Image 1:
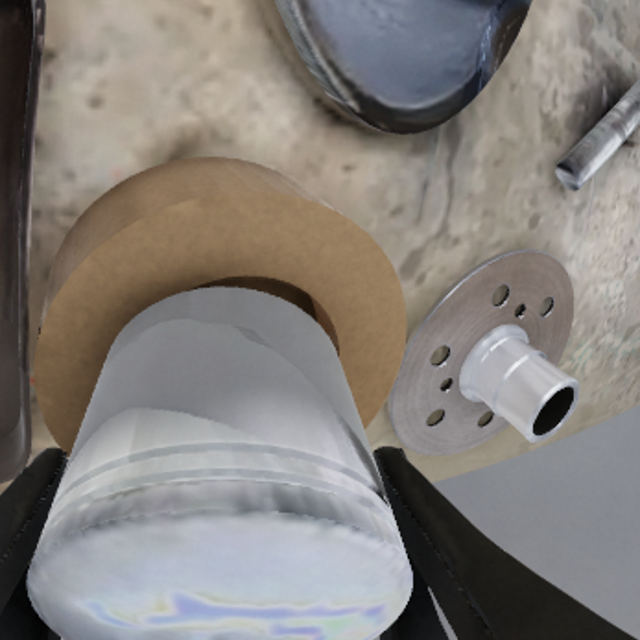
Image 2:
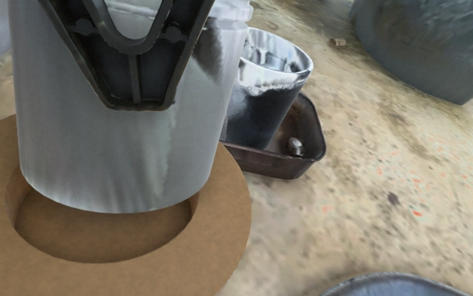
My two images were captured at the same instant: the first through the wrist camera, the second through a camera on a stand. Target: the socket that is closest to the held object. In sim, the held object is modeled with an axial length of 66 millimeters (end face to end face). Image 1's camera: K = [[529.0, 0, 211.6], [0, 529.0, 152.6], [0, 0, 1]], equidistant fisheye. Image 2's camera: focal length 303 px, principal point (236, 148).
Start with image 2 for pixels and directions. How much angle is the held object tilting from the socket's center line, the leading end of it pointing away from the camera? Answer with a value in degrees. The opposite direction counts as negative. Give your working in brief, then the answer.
If it were straight, the held object would be seen about 45° from end-on
It's seen about 57° from end-on
Its rear end leans 57 - 45 = 12° farther from the camera, so its leading end points closer to the camera
=> -12

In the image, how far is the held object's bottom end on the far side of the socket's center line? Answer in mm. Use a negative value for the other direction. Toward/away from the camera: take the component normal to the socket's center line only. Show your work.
Image 2: leading end at (125, 156), socket at (112, 182)
Image 1: leading end at (222, 393), socket at (234, 381)
Let g be the gap along the axis, d the offset away from image 2's camera, and s the offset to the right in image 2
s ≈ 3.6 mm
In image 2 it looks 9.1 mm out along the axis: 0.65 g + 0.76 d - 0.02 s = 9.1
In image 1 it looks -3.9 mm across the axis (right is positive): -0.98 d + 0.2 s = -3.9
Solving: g = 8.6 mm, d = 4.7 mm
=> 4.7
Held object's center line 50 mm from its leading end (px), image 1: (225, 567)
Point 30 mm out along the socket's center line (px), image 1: (269, 458)
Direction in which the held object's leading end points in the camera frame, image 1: [0.01, -0.21, 0.98]
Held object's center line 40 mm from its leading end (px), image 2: (133, 36)
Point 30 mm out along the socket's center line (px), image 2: (114, 114)
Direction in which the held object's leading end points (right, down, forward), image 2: [-0.23, 0.85, 0.47]
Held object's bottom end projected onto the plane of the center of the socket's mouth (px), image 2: (124, 172)
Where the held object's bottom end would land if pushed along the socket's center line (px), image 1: (215, 374)
